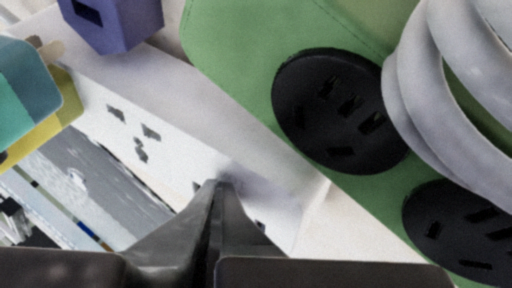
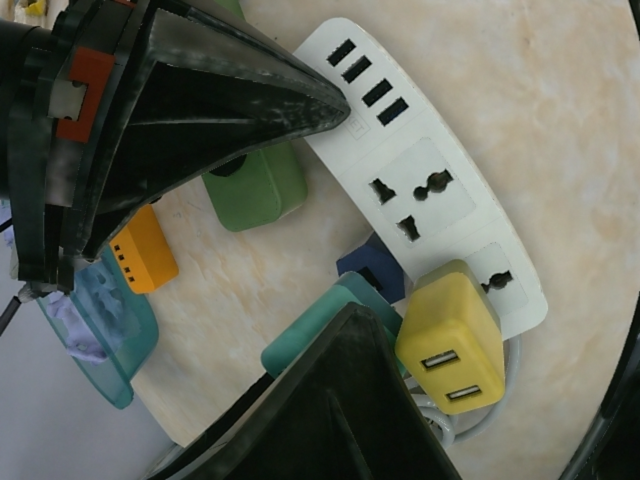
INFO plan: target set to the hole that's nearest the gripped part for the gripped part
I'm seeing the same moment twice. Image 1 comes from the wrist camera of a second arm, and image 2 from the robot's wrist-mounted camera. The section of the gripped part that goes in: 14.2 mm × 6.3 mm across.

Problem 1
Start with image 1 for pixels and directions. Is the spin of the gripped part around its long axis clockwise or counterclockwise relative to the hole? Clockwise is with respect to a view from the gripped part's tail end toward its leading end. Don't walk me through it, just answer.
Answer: counterclockwise
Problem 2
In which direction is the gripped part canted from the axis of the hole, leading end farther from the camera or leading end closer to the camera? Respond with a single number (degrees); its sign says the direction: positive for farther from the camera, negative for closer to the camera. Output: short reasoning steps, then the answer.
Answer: If it were straight, the gripped part would be seen about 68° from end-on
It's seen about 63° from end-on
Its tail end leans 68 - 63 = 5° closer to the camera, so its leading end points farther from the camera
Final answer: 5
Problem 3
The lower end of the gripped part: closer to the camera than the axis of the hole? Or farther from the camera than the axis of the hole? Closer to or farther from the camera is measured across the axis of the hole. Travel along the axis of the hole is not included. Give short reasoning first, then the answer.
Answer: Image 1: leading end at (51, 42), hole at (86, 12)
Image 2: leading end at (382, 298), hole at (370, 280)
Let g be the gap along the axis, d the offset away from image 1's camera, and s the offset downward in image 1
s ≈ 2.6 mm
In image 1 it looks 16.7 mm out along the axis: 0.88 g + 0.47 d = 16.7
In image 2 it looks 9.1 mm across the axis (right is positive): 0.99 d - 0.15 s = 9.1
Solving: g = 13.9 mm, d = 9.6 mm
Final answer: farther
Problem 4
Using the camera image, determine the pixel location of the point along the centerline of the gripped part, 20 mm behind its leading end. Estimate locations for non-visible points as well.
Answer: (4, 70)
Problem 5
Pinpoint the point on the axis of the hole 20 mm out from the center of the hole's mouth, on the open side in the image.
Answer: (40, 38)
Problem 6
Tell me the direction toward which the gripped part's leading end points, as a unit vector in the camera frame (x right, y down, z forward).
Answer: [0.46, -0.64, 0.61]
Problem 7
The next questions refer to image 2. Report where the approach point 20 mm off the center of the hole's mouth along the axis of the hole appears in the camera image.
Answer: (357, 302)
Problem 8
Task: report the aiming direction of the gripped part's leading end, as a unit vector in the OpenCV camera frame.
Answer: [0.49, -0.33, 0.81]
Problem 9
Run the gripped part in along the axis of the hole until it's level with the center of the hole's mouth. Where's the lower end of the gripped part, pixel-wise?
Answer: (389, 283)
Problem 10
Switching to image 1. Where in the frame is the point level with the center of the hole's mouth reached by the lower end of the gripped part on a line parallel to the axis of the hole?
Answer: (80, 25)
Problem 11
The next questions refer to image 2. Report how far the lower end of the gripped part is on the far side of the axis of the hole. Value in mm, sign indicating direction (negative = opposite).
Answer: -3.5
